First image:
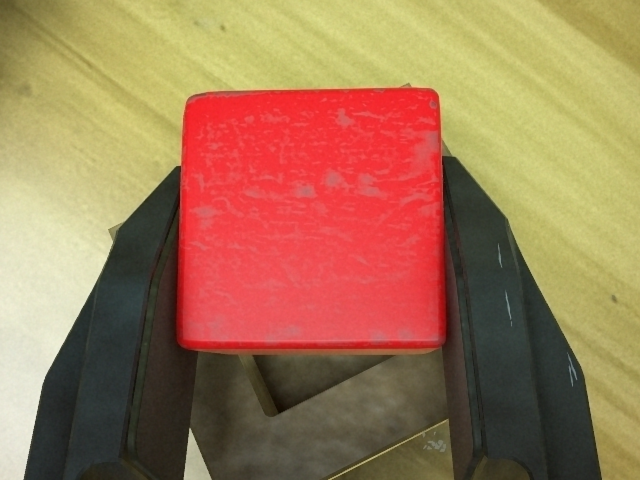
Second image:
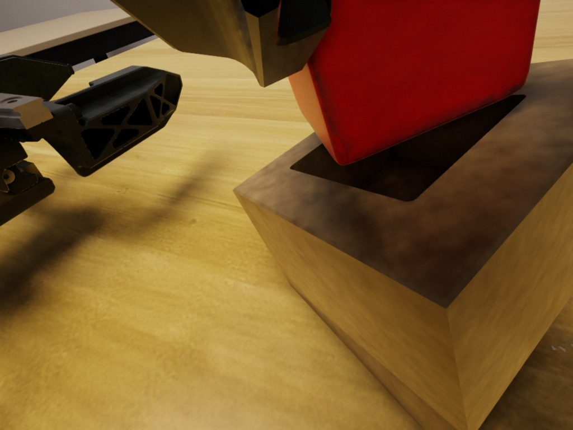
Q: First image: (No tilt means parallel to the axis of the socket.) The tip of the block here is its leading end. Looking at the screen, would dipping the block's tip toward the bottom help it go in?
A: Yes
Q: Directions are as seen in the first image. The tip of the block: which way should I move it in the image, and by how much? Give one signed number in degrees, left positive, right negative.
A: -2°
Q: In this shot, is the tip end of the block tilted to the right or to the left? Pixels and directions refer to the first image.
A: It's tilted to the left.
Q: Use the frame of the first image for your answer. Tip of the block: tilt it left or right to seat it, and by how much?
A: Right by 2°
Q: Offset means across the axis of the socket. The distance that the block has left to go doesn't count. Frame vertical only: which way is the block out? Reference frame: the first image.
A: Toward the top
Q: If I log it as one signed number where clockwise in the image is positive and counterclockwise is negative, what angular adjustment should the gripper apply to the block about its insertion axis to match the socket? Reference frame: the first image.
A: -26°
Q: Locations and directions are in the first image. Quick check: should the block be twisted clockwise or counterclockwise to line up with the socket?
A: counterclockwise
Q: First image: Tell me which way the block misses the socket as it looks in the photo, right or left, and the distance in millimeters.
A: Right, 3 millimeters
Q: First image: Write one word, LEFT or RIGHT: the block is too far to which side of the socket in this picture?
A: RIGHT
